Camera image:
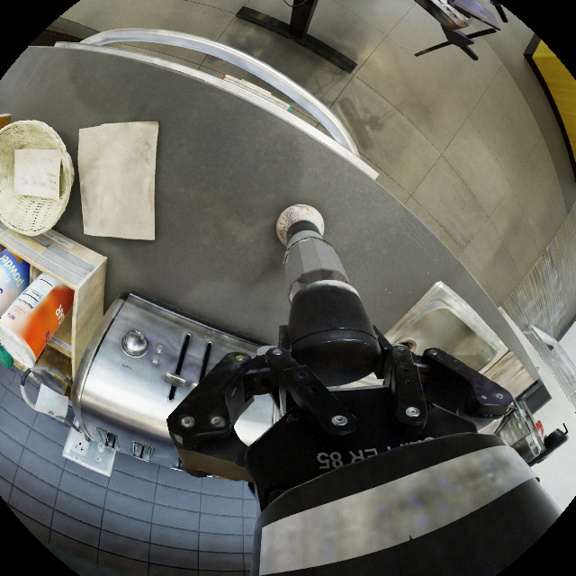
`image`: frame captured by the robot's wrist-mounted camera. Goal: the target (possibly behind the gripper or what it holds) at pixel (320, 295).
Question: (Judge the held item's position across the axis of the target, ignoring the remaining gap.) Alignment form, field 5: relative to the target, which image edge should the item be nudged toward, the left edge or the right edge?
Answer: Left edge
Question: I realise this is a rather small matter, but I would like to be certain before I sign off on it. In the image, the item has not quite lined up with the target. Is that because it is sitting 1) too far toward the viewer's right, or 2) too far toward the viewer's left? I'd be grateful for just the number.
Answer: 1
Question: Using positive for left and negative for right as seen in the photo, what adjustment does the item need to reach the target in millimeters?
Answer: +2.0 mm
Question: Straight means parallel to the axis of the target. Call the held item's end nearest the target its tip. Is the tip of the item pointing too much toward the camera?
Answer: Yes
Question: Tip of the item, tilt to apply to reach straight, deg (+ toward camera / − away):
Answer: -6°
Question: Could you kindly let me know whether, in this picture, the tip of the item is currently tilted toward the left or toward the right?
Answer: The tip is tilted toward the right.
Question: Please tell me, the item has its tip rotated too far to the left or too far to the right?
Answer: Too far to the right.
